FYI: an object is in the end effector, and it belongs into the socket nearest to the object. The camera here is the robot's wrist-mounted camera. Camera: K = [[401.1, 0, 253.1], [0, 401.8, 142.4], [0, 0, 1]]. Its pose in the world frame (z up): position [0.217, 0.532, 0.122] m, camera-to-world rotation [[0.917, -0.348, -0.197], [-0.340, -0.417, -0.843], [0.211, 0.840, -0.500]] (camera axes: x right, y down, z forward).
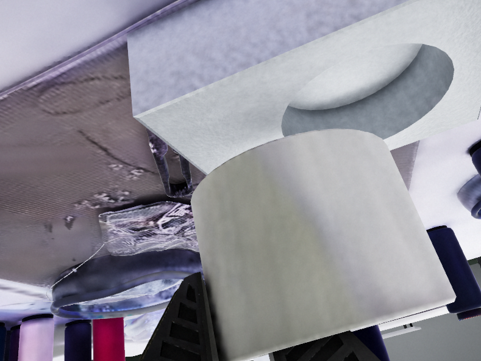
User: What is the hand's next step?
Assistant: Swing the object's back end 2 deg toward the viewer, pivoting on its leading end. Shift the object 33.8 mm to the right and 22.3 mm away from the viewer. Then slide it straight in.
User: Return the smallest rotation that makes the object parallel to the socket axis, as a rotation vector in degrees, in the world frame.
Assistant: [-2, -1, 0]
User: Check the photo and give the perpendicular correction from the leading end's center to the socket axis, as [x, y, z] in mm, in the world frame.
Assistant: [33.3, -23.0, 0.0]
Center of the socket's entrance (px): (365, 107)
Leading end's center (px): (289, 181)
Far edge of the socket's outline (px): (371, 144)
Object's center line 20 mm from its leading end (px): (308, 241)
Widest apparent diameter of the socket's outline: 183 px
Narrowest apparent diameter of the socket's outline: 89 px
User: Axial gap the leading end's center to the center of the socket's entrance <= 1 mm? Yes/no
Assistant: No
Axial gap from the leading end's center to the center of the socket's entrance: 28.9 mm
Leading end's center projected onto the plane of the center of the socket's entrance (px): (268, 110)
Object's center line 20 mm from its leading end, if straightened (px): (306, 241)
